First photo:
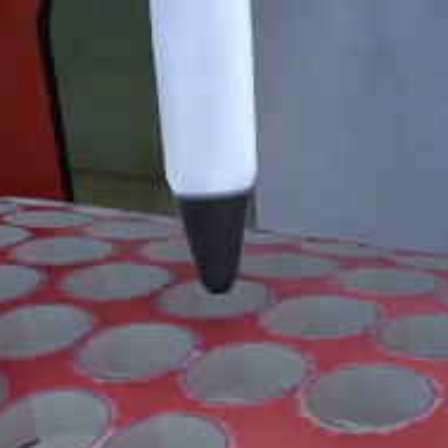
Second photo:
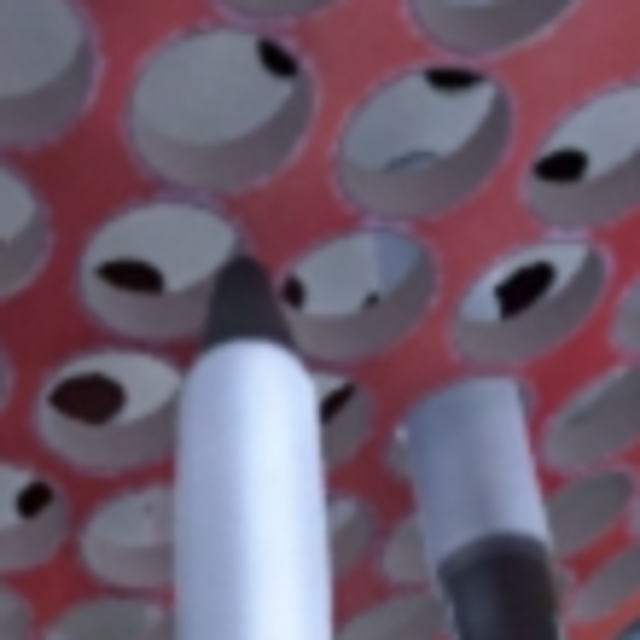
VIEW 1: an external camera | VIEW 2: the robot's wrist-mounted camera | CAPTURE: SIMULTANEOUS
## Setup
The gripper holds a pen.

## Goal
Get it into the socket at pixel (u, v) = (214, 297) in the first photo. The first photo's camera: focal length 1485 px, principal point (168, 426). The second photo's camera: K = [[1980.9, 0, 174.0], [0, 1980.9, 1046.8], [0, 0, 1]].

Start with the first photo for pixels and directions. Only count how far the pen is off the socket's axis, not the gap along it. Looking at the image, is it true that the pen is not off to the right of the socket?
No
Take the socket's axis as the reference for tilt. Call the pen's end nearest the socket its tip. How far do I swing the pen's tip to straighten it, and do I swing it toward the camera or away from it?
6°, away from the camera
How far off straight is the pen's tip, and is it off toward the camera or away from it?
6°, toward the camera
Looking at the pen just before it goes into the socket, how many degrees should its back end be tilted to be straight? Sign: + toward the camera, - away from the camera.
+6°
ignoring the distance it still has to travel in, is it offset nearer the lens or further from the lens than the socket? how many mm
nearer the lens, 6.4 mm
